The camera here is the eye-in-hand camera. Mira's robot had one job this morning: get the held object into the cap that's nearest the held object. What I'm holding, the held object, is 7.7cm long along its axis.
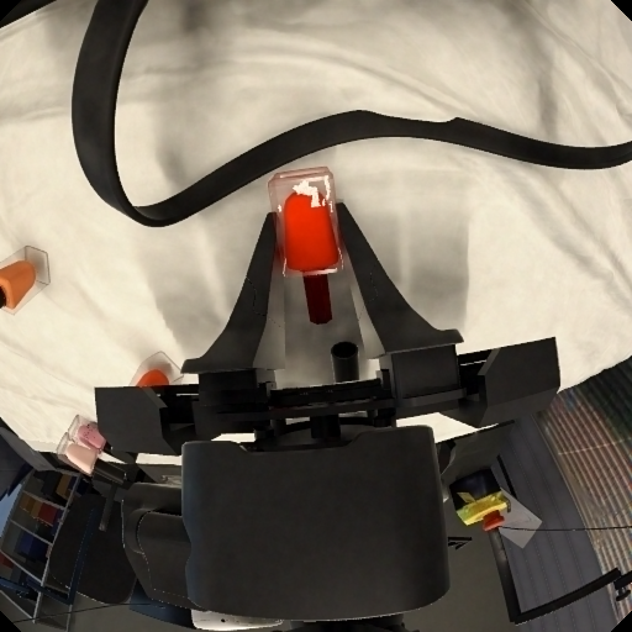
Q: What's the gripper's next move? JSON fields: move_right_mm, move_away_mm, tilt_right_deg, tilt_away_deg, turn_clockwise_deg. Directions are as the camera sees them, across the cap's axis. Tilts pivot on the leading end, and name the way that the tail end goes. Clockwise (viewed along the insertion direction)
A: {"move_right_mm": 11.0, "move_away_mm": 2.8, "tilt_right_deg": 0, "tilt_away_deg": 1, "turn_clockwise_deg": 0}
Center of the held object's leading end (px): [321, 317]
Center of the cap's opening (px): [344, 349]
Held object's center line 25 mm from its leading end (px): [315, 276]
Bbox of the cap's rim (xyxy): [332, 342, 356, 357]
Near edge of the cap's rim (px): [345, 357]
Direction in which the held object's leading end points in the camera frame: [0.12, 0.82, 0.56]
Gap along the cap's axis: 0.0270 m
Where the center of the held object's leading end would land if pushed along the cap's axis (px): [326, 355]
